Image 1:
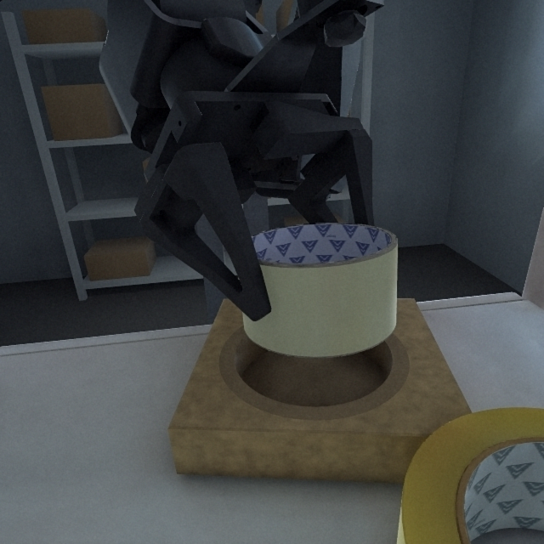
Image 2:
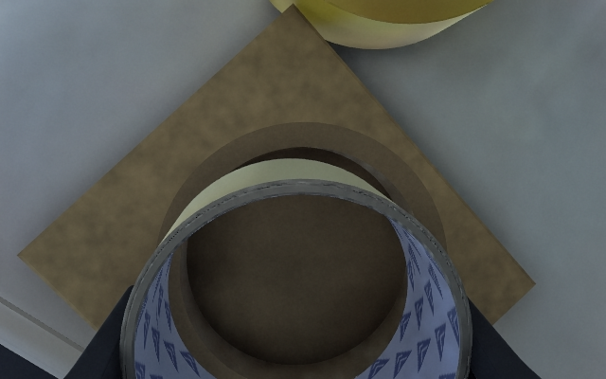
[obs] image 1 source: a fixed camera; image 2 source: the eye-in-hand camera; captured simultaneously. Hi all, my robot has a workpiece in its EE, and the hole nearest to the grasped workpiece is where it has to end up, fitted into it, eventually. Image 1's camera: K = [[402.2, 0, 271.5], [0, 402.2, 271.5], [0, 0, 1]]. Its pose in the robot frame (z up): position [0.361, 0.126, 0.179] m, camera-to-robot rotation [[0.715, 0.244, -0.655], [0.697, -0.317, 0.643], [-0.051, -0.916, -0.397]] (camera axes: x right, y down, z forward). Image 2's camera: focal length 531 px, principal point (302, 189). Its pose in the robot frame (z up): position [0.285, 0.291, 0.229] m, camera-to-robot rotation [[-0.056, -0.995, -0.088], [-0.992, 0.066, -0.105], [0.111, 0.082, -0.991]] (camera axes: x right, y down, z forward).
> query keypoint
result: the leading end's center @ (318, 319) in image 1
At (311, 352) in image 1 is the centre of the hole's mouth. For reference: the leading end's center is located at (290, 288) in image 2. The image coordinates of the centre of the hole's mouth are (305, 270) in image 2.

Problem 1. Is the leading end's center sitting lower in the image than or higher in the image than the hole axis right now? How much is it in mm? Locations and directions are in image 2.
1.3 mm lower

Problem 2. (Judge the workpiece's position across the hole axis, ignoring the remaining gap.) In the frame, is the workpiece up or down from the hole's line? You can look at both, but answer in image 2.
It's down from the line in the frame.

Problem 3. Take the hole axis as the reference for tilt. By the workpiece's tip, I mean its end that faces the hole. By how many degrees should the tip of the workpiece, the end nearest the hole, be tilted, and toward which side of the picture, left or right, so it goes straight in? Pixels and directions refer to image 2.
1.7° to the left

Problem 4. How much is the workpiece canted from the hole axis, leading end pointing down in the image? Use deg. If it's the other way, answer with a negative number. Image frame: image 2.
-4.6
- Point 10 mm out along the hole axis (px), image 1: (311, 336)
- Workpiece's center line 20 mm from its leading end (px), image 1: (316, 285)
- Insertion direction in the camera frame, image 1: [0.05, 0.92, 0.40]
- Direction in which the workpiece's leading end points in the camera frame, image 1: [0.08, 0.94, 0.32]
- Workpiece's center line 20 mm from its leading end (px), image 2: (294, 312)
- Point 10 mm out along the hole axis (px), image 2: (309, 277)
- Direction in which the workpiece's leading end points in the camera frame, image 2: [-0.08, -0.16, 0.98]
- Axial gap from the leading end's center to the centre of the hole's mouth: 17.5 mm
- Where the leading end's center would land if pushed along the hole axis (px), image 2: (285, 274)
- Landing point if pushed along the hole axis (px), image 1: (318, 346)

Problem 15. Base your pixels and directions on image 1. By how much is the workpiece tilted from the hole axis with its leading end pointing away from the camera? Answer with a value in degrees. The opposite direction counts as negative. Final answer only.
-4.3

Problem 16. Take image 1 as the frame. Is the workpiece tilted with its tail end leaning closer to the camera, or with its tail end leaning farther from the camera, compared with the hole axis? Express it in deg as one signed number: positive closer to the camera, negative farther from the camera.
-4.3

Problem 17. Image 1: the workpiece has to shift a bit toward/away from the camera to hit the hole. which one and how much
toward, 6.0 mm

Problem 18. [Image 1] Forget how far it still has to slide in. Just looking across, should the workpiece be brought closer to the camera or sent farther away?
closer

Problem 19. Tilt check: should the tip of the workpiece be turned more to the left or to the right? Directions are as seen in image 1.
left

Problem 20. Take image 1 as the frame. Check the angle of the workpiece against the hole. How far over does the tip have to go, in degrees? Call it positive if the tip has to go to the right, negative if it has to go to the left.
-2.3°
